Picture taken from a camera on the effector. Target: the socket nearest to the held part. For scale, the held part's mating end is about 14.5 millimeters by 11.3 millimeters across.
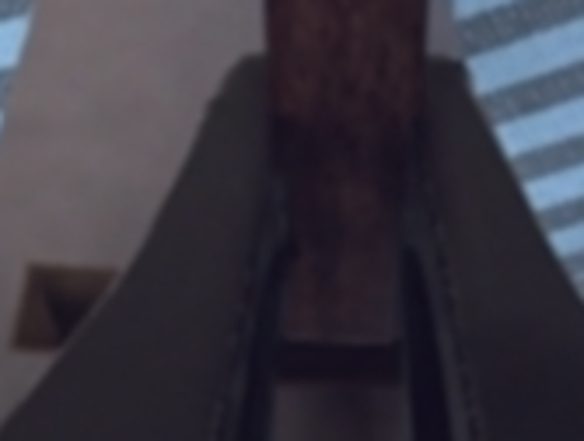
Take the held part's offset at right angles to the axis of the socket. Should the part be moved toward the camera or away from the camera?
away from the camera

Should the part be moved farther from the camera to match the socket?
Yes

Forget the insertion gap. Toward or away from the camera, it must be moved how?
Away from the camera

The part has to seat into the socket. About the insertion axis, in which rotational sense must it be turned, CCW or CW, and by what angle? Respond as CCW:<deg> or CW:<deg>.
CCW:3
